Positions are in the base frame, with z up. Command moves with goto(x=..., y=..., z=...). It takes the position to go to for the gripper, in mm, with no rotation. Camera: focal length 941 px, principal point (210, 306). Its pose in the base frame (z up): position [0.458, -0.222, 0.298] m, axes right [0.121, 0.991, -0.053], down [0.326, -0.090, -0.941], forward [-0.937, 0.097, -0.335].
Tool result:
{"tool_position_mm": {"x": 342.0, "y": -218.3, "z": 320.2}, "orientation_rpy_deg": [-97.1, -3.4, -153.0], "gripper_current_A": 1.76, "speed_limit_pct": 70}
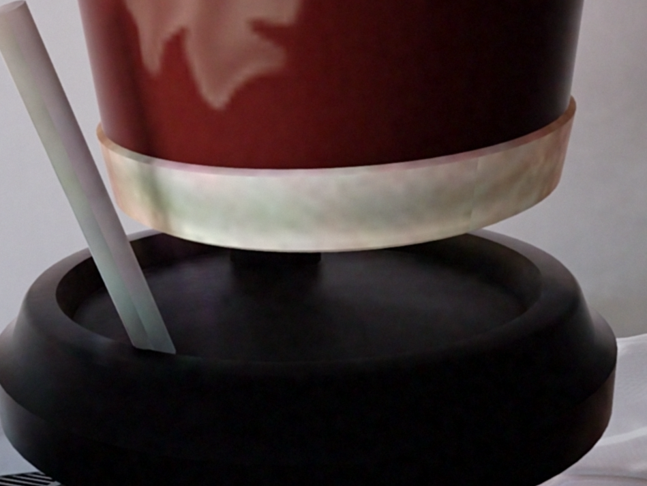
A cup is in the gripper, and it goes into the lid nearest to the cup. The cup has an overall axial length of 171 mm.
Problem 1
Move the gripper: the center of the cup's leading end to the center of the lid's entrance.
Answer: goto(x=342.7, y=-224.2, z=305.3)
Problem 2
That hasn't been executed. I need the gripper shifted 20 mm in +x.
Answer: goto(x=362.0, y=-218.3, z=320.2)
